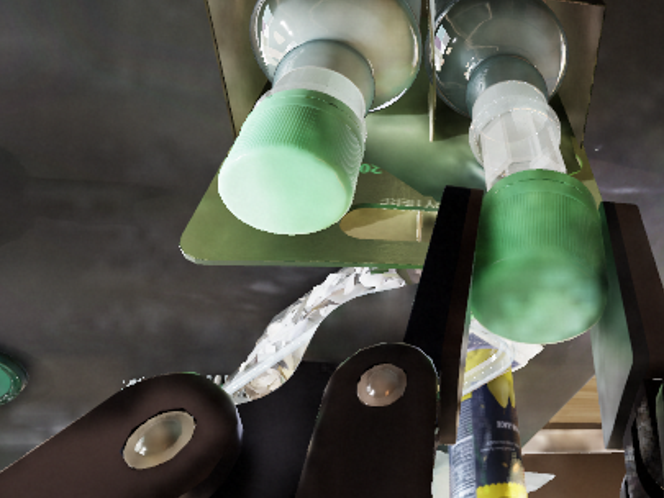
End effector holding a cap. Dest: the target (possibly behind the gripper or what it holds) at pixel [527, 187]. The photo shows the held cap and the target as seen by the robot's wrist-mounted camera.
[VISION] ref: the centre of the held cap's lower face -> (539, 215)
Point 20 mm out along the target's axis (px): (541, 251)
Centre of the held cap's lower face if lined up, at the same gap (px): (536, 231)
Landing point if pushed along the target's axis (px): (528, 171)
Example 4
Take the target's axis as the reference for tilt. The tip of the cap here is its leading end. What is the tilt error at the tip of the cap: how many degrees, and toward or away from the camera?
6° away from the camera
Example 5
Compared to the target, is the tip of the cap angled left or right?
Right.
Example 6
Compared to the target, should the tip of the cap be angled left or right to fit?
Left.
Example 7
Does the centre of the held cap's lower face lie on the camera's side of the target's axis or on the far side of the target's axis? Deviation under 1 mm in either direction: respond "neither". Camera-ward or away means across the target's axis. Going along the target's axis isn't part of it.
Camera's side
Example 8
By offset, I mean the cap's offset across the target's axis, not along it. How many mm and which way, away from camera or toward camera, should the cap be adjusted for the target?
4.7 mm away from the camera.
